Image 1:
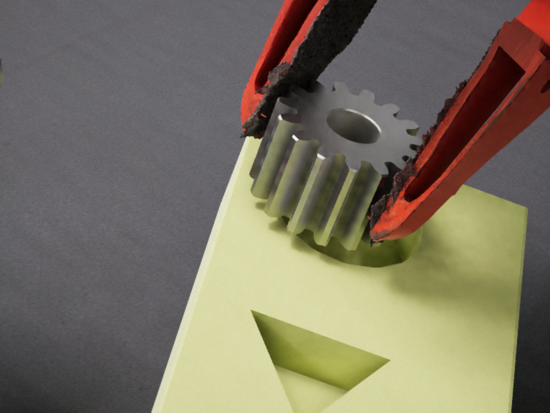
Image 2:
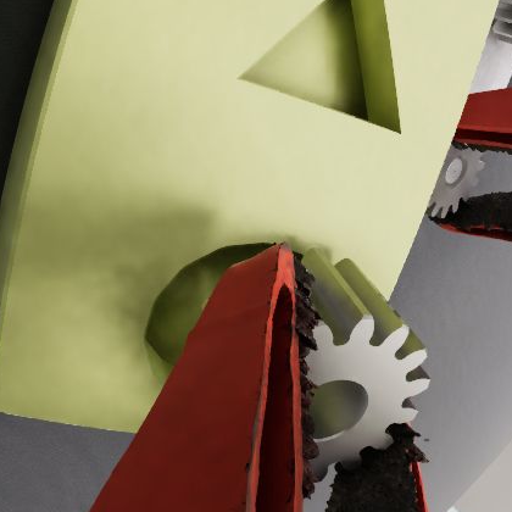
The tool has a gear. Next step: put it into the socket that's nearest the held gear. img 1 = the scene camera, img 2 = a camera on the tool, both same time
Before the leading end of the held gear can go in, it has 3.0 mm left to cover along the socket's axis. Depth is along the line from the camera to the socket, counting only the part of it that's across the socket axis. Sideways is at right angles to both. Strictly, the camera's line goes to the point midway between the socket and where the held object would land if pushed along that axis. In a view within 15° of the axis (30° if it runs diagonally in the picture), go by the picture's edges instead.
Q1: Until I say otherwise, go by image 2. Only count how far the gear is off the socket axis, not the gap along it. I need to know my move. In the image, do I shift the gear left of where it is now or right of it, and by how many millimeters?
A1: Left of it, 8 mm
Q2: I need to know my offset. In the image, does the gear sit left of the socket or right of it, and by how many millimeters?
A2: Right of it, 8 mm
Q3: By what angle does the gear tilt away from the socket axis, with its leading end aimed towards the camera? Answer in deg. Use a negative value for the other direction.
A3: 4
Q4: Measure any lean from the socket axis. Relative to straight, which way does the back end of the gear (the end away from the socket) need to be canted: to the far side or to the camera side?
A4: Camera side
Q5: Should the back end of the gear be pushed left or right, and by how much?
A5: Right, 3°
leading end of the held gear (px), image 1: [322, 200]
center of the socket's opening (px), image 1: [348, 210]
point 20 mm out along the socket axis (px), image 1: [373, 156]
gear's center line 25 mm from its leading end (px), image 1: [353, 126]
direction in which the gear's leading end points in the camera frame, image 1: [-0.31, 0.77, 0.55]
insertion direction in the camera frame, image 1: [-0.30, 0.72, 0.62]
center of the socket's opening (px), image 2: [244, 335]
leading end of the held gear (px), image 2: [287, 333]
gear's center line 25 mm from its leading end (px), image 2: [328, 411]
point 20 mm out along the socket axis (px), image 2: [272, 388]
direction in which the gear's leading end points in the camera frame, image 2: [-0.25, -0.40, 0.88]
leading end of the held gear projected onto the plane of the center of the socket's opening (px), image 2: [282, 326]
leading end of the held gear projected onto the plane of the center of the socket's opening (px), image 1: [319, 208]
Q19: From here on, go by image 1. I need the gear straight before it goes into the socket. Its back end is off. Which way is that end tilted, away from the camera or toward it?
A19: Away from the camera.
